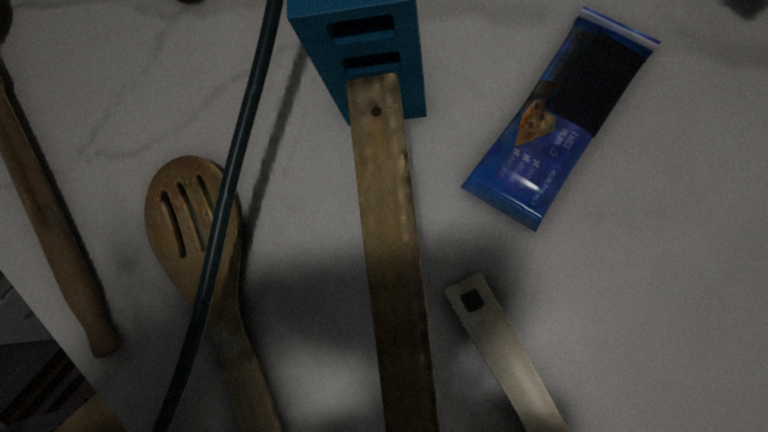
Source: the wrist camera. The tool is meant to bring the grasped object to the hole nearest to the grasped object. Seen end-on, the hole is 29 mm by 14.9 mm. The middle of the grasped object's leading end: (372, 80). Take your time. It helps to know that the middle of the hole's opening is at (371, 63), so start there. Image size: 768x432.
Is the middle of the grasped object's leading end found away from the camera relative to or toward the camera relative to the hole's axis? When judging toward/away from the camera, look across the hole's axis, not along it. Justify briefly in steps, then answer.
Leading end at (372, 80), hole at (371, 63)
Gap along the axis ≈ 12.8 mm
Pushed straight in, it lands at (370, 56)
Its miss has a component of 7.5 px toward the camera
Scale that way ≈ 1.2 px/mm
Offset = 7.5 / 1.2 = 6.2 mm
Answer: Toward
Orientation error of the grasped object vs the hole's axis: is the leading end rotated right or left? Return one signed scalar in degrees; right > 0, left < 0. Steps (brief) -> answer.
Leading end at (372, 80)
50 mm back along its center line: (383, 180)
If it were straight, that would be at (377, 181)
The difference has a component of 6.5 px right
At about 2.24 px/mm, that's 6.5 / 2.24 = 2.9 mm
Its back end leans asin(2.9 / 50) = 3° that way, so its leading end points left
Answer: -3
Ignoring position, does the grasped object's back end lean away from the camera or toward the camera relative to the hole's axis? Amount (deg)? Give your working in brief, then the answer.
If it were straight, the grasped object would be seen about 60° from end-on
It's seen about 58° from end-on
Its back end leans 60 - 58 = 2° toward the camera, so its leading end points away from the camera
Answer: 2 degrees toward
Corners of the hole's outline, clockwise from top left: (339, 59), (399, 50), (402, 68), (346, 75)
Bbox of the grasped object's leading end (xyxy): [345, 69, 398, 90]
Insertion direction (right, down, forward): [-0.05, -0.98, 0.20]
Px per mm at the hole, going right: 2.0
